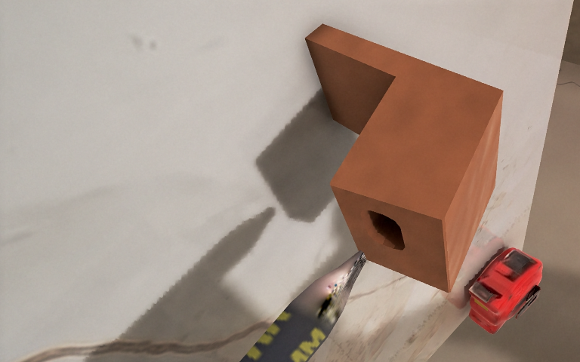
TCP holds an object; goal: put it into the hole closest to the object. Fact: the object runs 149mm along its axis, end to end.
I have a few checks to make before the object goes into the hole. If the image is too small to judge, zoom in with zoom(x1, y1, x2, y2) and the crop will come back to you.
zoom(210, 122, 450, 362)
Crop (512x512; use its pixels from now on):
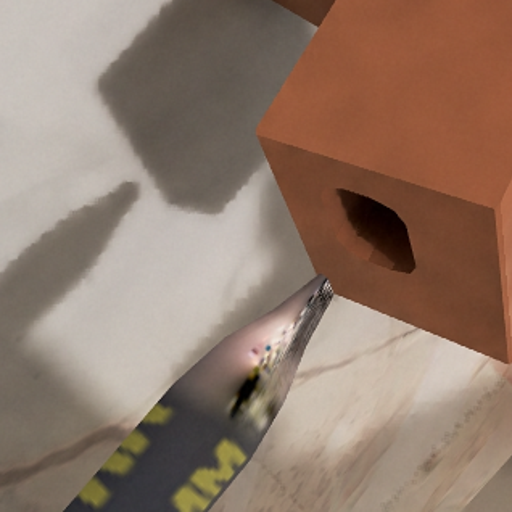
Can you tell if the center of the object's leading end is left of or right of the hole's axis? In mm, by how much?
1.2 mm left
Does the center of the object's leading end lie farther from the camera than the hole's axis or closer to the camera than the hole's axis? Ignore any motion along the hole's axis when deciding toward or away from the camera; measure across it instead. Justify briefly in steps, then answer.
Leading end at (327, 284), hole at (368, 231)
Gap along the axis ≈ 4.1 mm
Pushed straight in, it lands at (344, 252)
Its miss has a component of 30.2 px farther from the camera
Scale that way ≈ 3.58 px/mm
Offset = 30.2 / 3.58 = 8.4 mm
Answer: farther
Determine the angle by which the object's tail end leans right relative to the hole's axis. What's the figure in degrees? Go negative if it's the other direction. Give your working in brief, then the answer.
Leading end at (327, 284)
20 mm back along its center line: (204, 430)
If it were straight, that would be at (236, 453)
The difference has a component of 39.8 px left
At about 10.22 px/mm, that's 39.8 / 10.22 = 3.9 mm
Its tail end leans asin(3.9 / 20) = 11° that way, so its leading end points right
Answer: -11
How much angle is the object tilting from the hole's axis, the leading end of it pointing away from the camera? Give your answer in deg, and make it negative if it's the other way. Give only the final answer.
-4
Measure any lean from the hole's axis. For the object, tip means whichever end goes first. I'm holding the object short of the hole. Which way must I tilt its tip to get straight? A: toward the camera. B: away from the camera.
B
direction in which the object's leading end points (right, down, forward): [0.67, -0.69, 0.26]
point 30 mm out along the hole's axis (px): (221, 510)
